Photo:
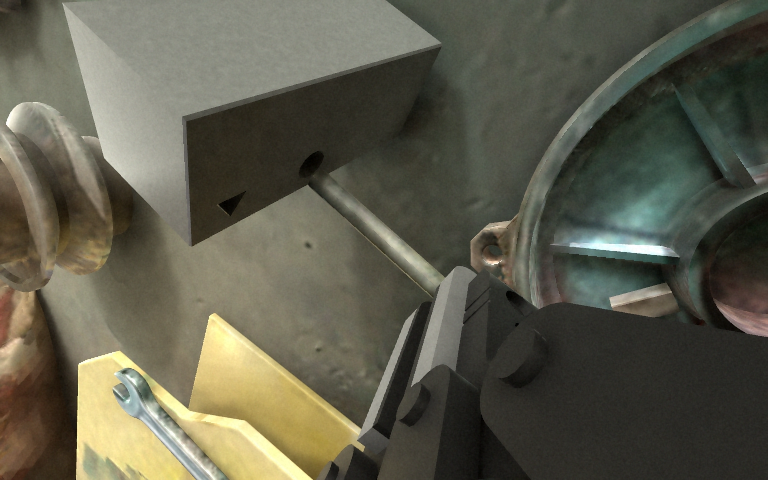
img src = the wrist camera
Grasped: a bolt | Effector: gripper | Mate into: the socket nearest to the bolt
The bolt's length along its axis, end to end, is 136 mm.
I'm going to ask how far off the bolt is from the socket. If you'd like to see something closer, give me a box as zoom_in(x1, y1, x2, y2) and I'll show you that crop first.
zoom_in(270, 120, 390, 240)
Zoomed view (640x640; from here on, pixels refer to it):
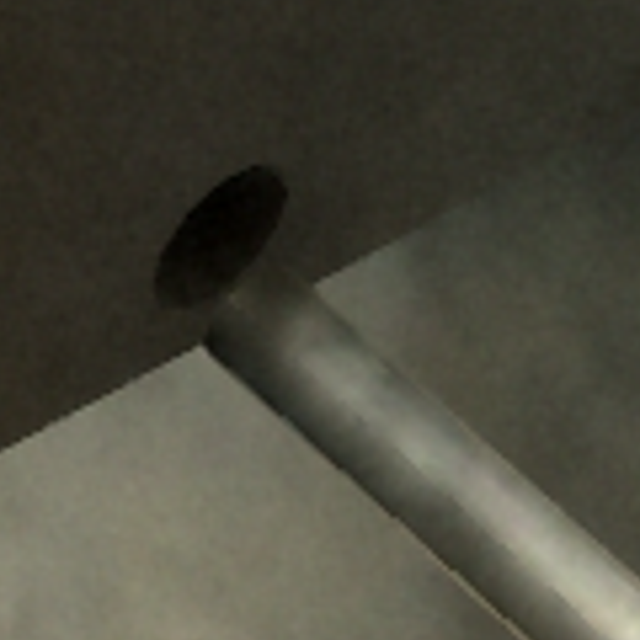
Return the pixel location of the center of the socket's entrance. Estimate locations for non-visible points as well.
(221,238)
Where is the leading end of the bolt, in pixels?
(246,310)
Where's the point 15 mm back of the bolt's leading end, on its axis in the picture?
(472,512)
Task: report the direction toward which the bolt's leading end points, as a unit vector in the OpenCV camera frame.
[-0.74, -0.66, 0.14]
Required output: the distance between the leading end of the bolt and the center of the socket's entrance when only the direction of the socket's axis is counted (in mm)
1.3
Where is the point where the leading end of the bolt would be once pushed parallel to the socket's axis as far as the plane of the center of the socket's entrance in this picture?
(227,293)
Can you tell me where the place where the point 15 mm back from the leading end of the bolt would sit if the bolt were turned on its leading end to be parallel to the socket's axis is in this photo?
(469,513)
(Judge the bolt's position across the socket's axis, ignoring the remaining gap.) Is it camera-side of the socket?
No.
